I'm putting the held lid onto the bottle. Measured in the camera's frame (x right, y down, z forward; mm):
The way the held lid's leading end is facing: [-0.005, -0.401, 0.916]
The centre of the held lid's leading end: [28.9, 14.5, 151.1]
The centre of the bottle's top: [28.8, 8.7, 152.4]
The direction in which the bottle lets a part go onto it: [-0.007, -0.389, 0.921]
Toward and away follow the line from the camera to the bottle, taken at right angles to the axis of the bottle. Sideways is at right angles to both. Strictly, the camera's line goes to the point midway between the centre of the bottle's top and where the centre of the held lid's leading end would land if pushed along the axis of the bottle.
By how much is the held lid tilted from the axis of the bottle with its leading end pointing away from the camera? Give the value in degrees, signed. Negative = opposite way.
-1
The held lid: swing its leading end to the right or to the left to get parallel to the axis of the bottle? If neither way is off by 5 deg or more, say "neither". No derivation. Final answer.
neither
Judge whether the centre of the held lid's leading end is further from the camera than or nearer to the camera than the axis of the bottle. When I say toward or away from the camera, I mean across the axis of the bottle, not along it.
Further
